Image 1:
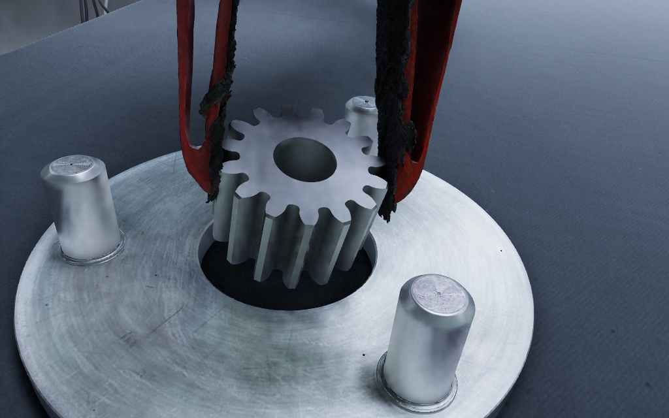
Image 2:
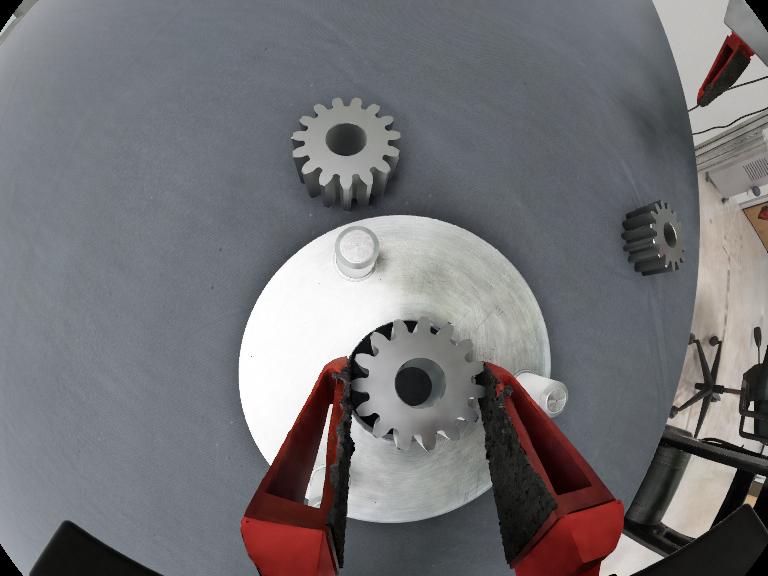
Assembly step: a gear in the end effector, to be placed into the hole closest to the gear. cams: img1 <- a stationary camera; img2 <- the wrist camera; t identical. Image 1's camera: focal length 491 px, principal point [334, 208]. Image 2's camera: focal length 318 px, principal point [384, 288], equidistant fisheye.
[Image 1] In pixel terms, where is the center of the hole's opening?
[288, 244]

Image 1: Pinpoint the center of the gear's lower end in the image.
[289, 224]

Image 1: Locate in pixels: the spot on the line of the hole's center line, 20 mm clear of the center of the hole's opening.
[290, 185]

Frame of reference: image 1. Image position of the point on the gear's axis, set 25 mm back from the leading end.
[305, 159]

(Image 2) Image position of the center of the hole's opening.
[408, 383]

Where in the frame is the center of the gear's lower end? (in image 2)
[412, 386]

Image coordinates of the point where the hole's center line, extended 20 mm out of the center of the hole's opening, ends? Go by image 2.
[419, 395]

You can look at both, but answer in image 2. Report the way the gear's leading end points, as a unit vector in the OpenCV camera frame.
[-0.02, 0.34, 0.94]

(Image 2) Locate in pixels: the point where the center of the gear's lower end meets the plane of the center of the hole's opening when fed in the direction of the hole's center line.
[408, 382]

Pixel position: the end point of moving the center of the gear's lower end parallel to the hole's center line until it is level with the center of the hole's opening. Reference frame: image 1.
[288, 245]

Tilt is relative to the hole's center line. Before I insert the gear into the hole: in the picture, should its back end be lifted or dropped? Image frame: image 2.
Dropped

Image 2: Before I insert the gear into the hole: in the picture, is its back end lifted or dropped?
Lifted
